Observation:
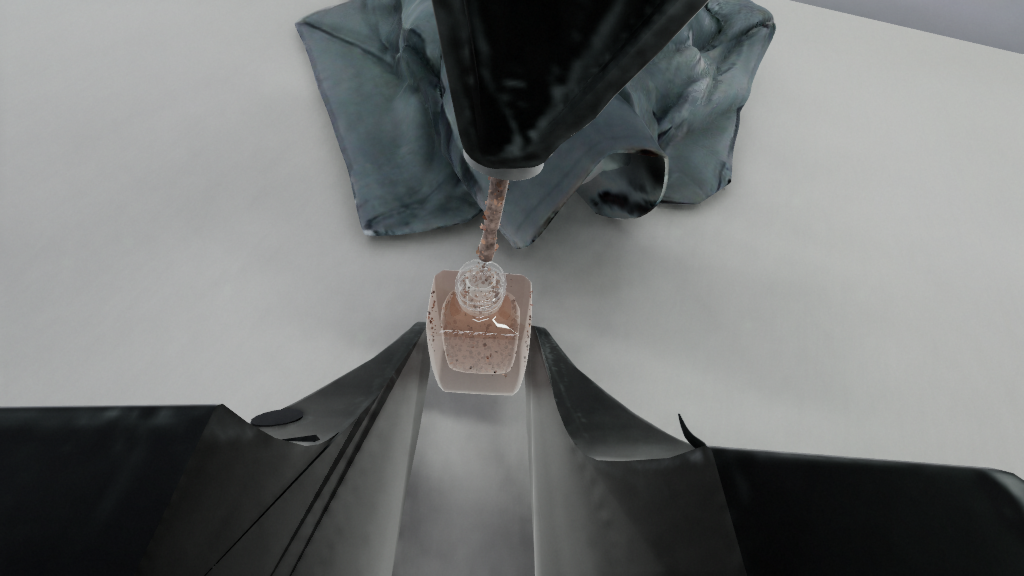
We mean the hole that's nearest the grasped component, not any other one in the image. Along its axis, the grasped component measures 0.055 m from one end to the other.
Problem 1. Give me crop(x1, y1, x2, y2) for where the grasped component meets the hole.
crop(410, 170, 560, 320)
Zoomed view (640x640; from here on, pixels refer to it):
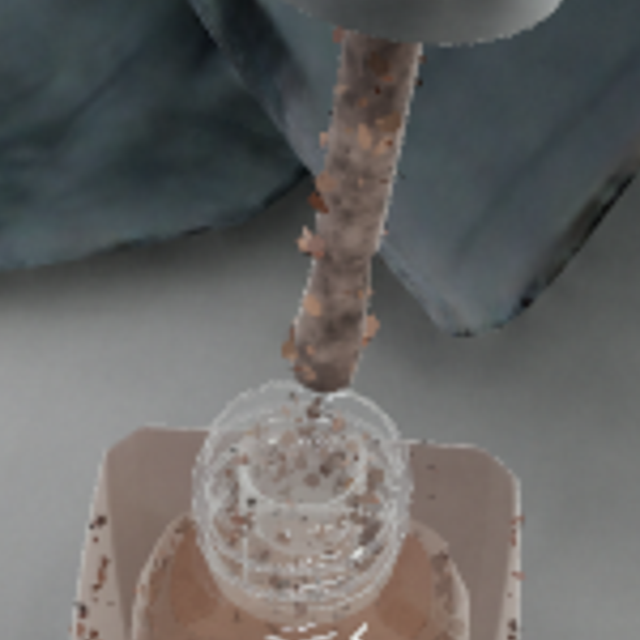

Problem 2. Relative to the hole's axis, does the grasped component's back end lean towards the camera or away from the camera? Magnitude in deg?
Away, 9°

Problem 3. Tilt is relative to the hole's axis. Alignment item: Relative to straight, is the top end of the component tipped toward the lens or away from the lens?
The top end is tipped 9° away from the lens.

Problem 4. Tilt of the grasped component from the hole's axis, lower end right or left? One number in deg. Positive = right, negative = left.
-6

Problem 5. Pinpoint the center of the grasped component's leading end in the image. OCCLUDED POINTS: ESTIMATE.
(315, 377)

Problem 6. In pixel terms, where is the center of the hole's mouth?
(302, 453)

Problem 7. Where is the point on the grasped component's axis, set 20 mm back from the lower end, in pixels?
(374, 45)

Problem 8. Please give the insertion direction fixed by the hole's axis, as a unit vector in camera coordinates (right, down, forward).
[-0.07, 0.57, 0.82]

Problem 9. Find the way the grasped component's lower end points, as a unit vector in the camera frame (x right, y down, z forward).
[-0.17, 0.69, 0.70]

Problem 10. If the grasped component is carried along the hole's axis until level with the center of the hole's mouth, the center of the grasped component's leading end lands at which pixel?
(313, 446)

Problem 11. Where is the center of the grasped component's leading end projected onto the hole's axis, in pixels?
(304, 385)

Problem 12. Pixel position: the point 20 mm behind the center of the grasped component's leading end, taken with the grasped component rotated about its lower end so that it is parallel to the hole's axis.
(326, 89)
